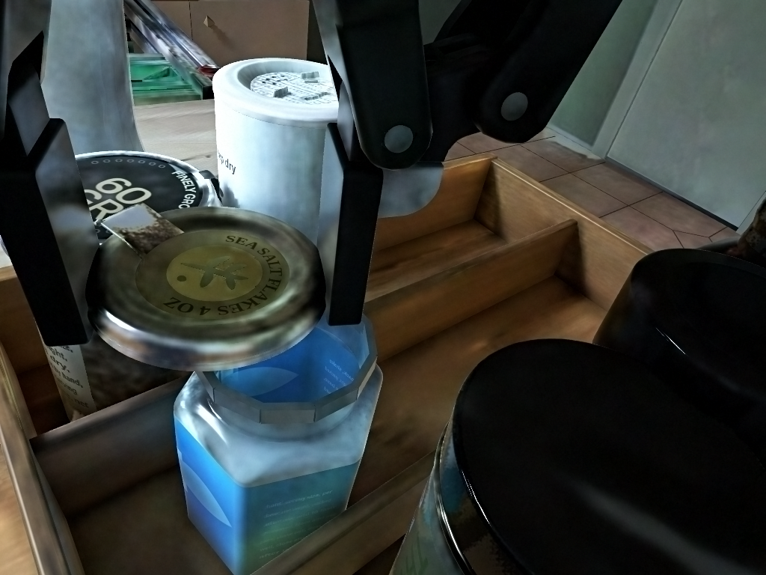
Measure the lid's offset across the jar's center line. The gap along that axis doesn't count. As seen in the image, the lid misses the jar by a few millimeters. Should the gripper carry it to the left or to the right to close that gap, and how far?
To the right, 16.0 mm
